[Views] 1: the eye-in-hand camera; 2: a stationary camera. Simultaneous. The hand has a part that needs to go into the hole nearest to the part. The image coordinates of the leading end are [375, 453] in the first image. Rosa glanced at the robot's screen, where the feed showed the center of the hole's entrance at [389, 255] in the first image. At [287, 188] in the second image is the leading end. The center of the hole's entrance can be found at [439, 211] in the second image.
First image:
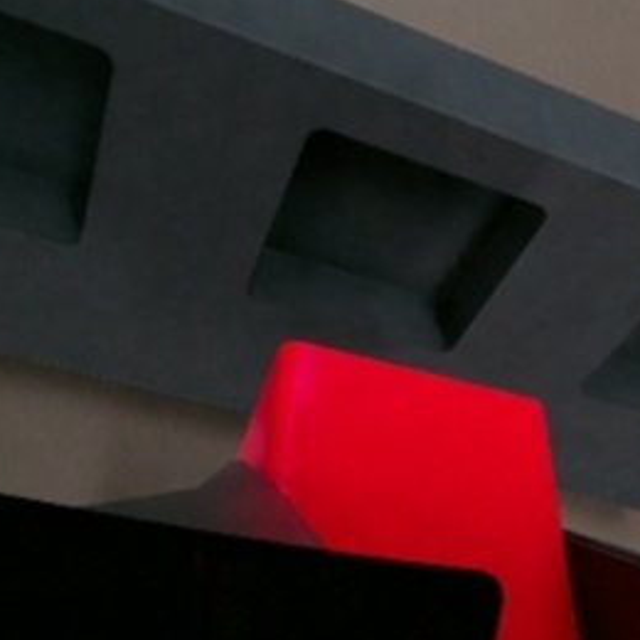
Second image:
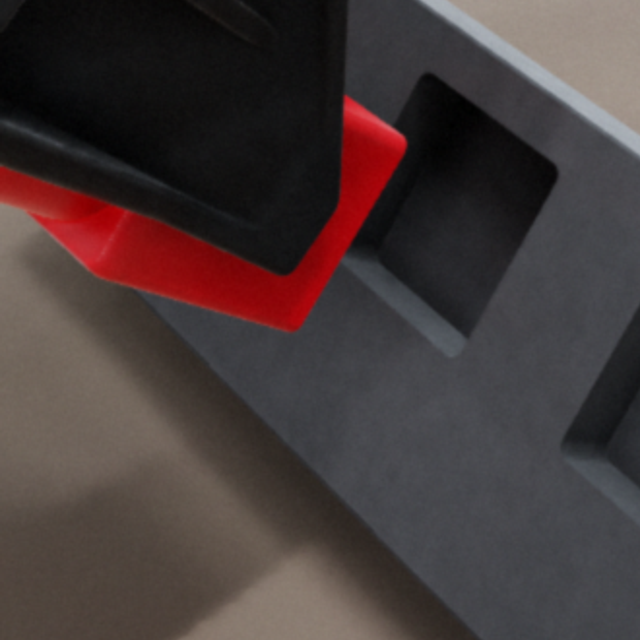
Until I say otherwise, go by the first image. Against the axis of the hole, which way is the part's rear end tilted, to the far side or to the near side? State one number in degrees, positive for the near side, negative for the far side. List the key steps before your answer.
Leading end at [375, 453]
10 mm back along its center line: [374, 525]
If it were straight, that would be at [371, 529]
The difference has a component of 4.3 px to the near side
At about 4.41 px/mm, that's 4.3 / 4.41 = 1.0 mm
Its rear end leans asin(1.0 / 10) = 6° that way, so its leading end points to the far side
Answer: 6
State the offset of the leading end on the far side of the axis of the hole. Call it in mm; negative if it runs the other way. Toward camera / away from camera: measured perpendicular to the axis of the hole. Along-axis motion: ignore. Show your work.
The first image: leading end at [375, 453], hole at [389, 255]
The second image: leading end at [287, 188], hole at [439, 211]
Let g be the gap along the axis, d the offset away from the first image's camera, and s the offset to the right in the first image
s ≈ -0.3 mm
In the first image it looks 23.1 mm out along the axis: 0.7 g + 0.72 d = 23.1
In the second image it looks 1.8 mm across the axis (down is positive): 1.0 d + 0.01 s = 1.8
Solving: g = 31.1 mm, d = 1.8 mm
Answer: 1.8
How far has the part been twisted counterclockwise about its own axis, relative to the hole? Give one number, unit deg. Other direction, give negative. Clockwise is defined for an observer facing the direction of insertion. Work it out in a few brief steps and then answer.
Across its leading end, its midline runs from [248, 426] to [492, 479]
Matched to the hole, that would run from [249, 423] to [490, 482]
So it's rolled about 2° counterclockwise
Answer: 2
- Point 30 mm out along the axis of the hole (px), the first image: [379, 436]
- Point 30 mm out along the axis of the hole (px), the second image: [298, 177]
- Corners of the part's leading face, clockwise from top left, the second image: [279, 48], [412, 142], [295, 338], [170, 231]
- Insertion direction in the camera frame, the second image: [0.56, 0.19, 0.80]
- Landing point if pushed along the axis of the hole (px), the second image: [434, 222]
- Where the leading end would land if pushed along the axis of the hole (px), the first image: [386, 264]
